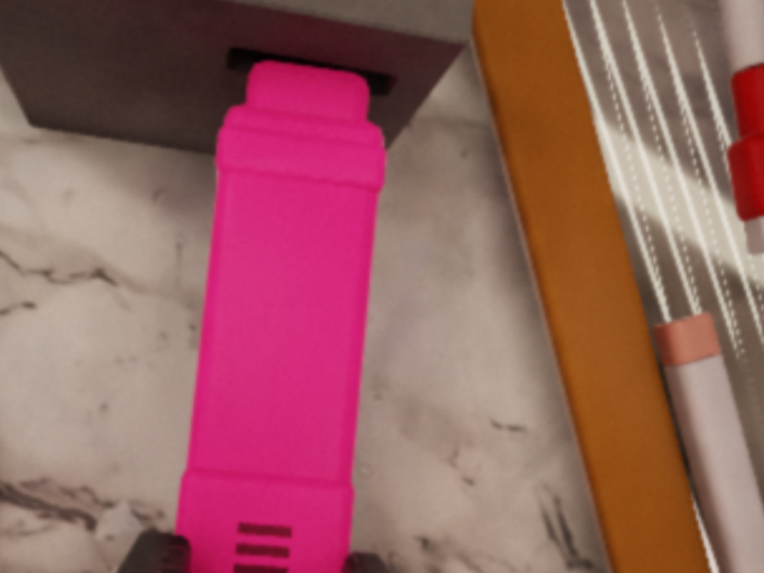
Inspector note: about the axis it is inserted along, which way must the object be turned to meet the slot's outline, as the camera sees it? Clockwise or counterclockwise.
clockwise

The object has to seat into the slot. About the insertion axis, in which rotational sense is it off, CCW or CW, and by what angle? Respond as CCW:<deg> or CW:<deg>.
CCW:4

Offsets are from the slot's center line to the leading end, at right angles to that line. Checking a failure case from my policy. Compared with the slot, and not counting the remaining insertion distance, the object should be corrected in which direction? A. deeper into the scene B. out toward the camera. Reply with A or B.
A

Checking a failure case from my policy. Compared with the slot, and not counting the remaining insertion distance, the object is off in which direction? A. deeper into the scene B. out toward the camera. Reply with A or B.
B
